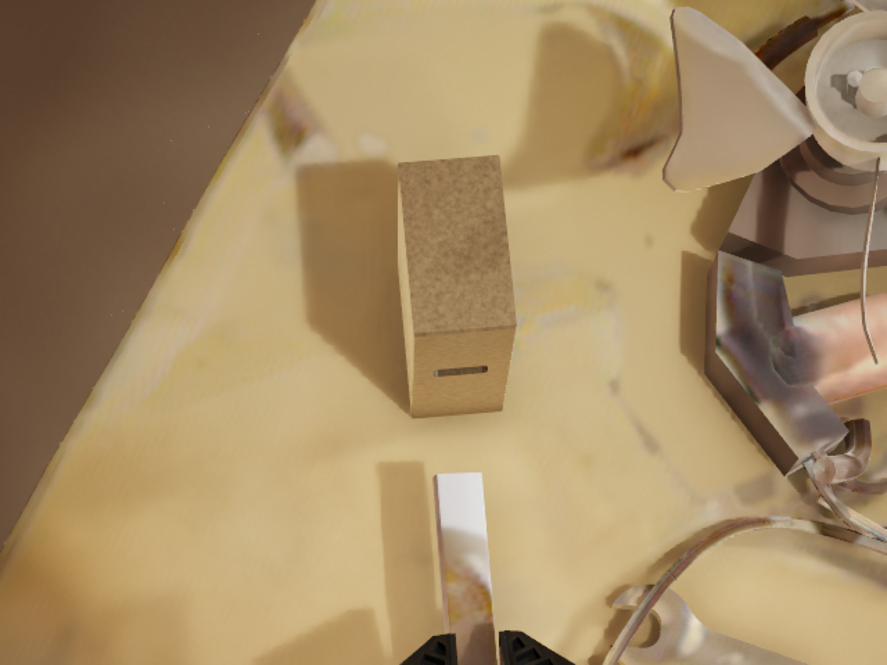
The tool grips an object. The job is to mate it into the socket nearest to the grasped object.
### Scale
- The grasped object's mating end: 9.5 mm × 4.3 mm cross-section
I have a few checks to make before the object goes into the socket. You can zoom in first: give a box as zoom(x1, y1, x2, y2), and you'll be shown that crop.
zoom(220, 290, 570, 640)
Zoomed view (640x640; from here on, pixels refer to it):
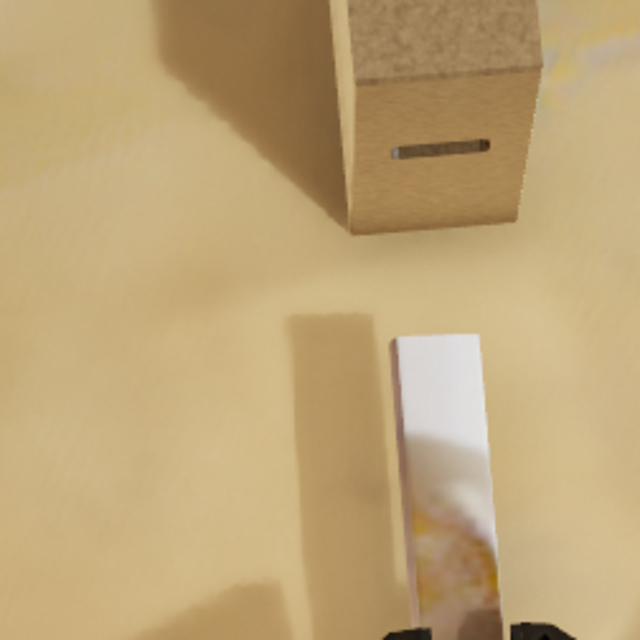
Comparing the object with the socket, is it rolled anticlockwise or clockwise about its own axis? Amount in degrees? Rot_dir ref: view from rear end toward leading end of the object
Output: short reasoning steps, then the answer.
Across its leading end, its midline runs from [391, 340] to [476, 337]
Matched to the socket, that would run from [390, 342] to [477, 335]
So it's rolled about 11° clockwise
Answer: Clockwise, 11°
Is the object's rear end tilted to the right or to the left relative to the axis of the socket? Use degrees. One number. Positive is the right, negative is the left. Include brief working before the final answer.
Leading end at [433, 339]
30 mm back along its center line: [457, 616]
If it were straight, that would be at [459, 615]
The difference has a component of 2.2 px to the left
At about 9.48 px/mm, that's 2.2 / 9.48 = 0.2 mm
Its rear end leans asin(0.2 / 30) = 0° that way
Answer: 0
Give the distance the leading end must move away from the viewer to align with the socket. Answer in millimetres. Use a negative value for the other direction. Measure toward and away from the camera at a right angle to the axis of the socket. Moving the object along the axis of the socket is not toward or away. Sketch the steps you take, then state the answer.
Leading end at [433, 339], socket at [440, 149]
Gap along the axis ≈ 20.2 mm
Pushed straight in, it lands at [416, 158]
Its miss has a component of 6.5 px away from the viewer
Scale that way ≈ 2.31 px/mm
Offset = 6.5 / 2.31 = 2.8 mm
Answer: -2.8
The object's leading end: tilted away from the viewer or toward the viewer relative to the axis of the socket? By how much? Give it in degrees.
Toward, 1°
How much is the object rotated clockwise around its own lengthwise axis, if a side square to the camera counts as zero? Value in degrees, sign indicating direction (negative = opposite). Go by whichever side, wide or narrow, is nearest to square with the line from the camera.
13
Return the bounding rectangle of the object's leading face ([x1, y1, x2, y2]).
[387, 333, 480, 345]
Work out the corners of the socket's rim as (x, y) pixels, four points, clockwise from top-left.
[390, 146], [491, 138], [489, 151], [390, 160]
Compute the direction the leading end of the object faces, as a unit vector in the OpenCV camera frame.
[-0.08, -0.96, 0.26]
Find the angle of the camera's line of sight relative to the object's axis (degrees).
78°
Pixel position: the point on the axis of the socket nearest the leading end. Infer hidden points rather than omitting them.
[457, 331]
